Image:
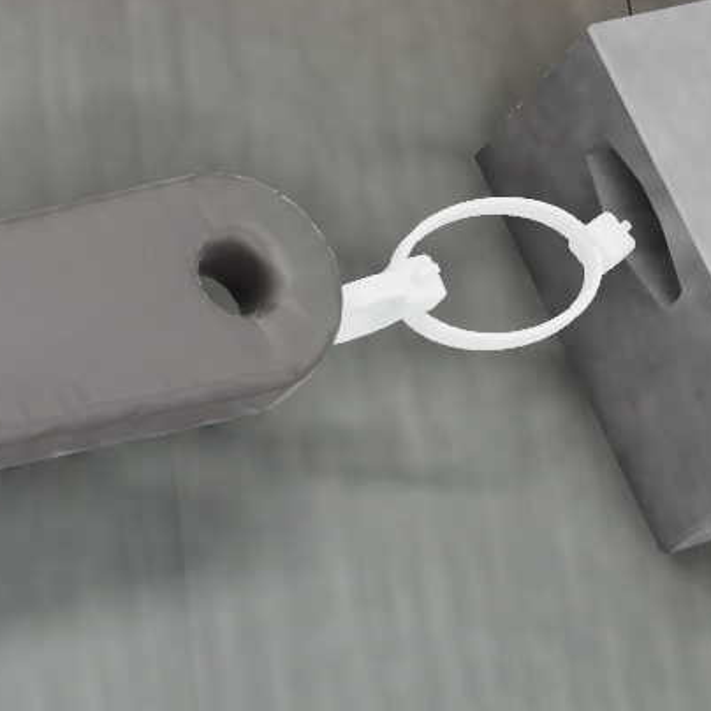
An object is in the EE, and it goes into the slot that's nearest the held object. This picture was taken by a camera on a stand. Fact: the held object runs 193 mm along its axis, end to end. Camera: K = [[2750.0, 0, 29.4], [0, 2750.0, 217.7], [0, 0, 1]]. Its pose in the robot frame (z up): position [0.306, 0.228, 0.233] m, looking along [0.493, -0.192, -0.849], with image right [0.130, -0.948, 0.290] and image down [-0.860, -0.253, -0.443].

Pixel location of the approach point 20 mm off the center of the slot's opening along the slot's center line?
(465, 264)

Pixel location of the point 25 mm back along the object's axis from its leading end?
(424, 289)

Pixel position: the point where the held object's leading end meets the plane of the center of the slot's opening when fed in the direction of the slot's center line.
(630, 238)

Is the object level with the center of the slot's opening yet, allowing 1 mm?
yes

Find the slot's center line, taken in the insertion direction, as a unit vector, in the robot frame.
[0.49, -0.87, 0.00]

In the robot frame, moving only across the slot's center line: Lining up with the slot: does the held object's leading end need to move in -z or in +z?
+z

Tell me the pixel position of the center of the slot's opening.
(633, 222)

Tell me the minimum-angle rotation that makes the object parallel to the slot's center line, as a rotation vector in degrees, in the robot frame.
[-2, -1, 0]

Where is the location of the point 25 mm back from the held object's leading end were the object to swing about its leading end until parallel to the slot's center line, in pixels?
(419, 292)

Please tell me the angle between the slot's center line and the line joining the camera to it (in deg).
54°

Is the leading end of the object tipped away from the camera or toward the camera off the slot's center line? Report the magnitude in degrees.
away, 2°

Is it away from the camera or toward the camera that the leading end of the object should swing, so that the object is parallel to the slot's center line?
toward

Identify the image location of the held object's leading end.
(630, 238)

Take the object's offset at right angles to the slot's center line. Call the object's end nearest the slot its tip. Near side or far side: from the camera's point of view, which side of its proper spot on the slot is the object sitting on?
Far side

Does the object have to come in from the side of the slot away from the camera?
Yes

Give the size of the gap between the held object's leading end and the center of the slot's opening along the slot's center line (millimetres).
0.1 mm
